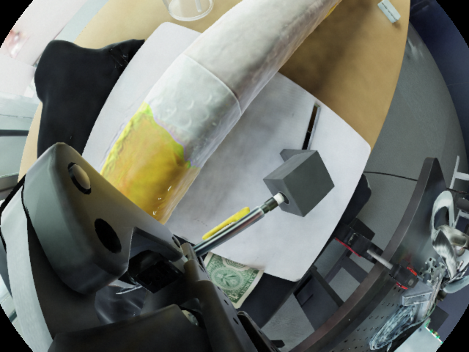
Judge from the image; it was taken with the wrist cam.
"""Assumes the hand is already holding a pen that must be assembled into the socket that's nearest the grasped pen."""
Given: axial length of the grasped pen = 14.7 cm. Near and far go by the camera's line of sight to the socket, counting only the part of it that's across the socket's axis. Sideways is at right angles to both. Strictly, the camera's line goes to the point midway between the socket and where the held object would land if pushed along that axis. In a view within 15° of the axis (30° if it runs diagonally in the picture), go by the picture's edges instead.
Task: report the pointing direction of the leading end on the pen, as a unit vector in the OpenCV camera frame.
[0.84, -0.54, 0.10]
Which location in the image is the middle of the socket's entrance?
(283, 198)
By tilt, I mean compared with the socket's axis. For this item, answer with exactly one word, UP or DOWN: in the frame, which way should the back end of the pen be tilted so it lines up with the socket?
DOWN
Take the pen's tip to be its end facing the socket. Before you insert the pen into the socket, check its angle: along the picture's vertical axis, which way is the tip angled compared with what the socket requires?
Down
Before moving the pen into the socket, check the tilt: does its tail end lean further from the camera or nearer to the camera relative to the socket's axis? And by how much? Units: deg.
6 degrees further
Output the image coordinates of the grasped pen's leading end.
(281, 196)
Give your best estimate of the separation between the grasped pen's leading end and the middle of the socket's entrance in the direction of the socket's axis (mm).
2
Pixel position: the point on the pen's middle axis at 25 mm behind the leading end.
(250, 218)
